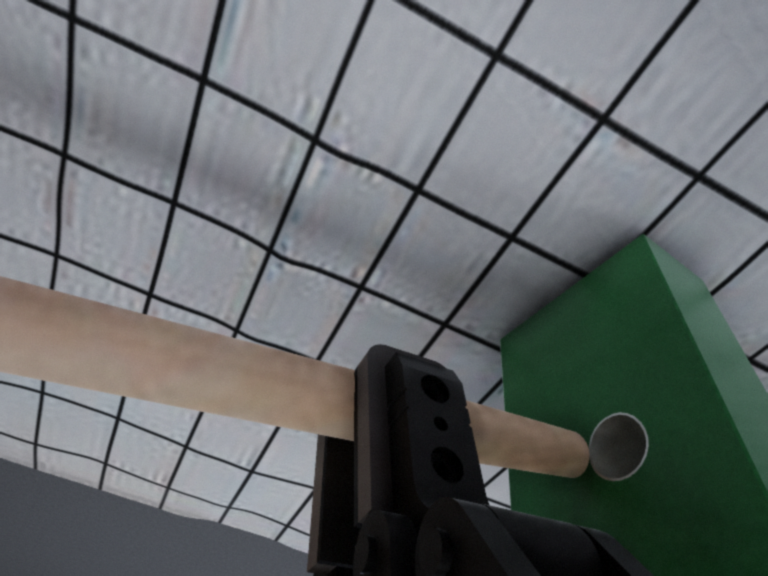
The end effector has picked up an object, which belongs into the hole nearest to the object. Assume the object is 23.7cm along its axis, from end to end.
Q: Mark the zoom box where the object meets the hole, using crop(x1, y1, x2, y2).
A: crop(420, 286, 710, 576)
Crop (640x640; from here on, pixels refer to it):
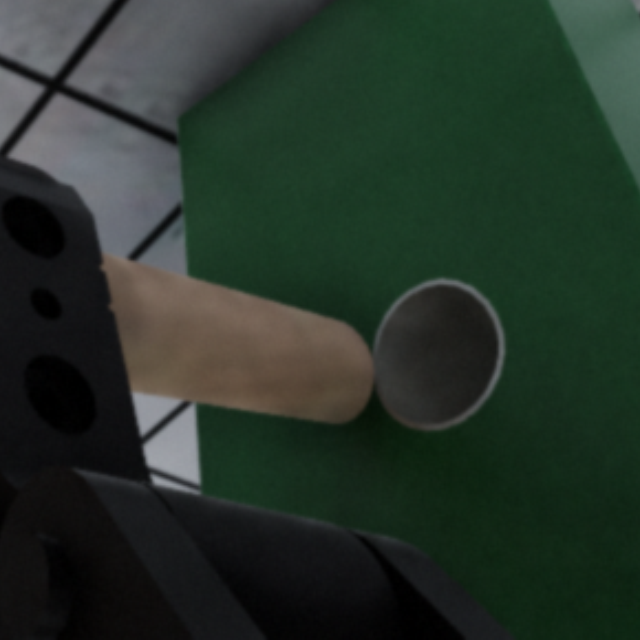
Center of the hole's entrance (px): (433, 352)
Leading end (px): (340, 372)
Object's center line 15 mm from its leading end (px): (248, 351)
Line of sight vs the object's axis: 44°
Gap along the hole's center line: 3 mm
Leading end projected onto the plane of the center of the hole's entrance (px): (356, 381)
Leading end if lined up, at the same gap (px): (417, 342)
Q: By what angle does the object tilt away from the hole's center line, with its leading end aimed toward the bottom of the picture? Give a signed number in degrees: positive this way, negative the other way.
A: -12
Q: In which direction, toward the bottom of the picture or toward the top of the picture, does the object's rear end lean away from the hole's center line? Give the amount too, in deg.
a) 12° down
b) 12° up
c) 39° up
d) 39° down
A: a
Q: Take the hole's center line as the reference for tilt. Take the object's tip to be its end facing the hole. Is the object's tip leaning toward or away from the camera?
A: It's leaning away from the camera.
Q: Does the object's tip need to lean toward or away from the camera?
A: It needs to lean toward the camera.
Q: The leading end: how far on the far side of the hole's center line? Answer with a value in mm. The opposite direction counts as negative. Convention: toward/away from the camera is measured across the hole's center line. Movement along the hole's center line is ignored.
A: 8
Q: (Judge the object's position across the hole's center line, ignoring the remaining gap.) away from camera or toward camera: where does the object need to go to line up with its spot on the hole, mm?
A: toward camera, 8 mm
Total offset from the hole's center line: 11 mm
